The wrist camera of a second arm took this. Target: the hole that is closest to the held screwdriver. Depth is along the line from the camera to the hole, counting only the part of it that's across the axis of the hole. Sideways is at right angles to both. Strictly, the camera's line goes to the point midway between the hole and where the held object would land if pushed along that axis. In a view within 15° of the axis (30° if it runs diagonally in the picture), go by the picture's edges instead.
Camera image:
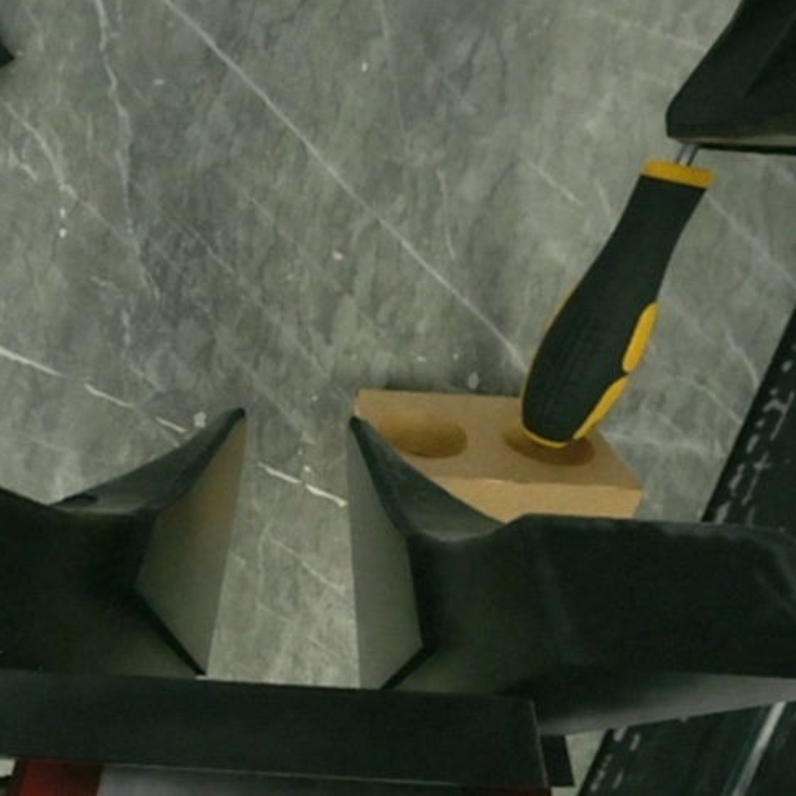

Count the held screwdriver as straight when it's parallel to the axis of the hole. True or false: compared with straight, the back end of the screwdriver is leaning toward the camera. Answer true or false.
false
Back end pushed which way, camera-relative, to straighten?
Toward the camera.
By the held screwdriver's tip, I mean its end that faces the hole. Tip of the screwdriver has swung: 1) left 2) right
1
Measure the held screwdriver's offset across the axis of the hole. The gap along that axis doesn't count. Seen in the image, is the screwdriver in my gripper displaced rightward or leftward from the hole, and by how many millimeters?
Leftward, 1 mm
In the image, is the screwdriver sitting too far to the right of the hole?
No
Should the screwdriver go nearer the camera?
No
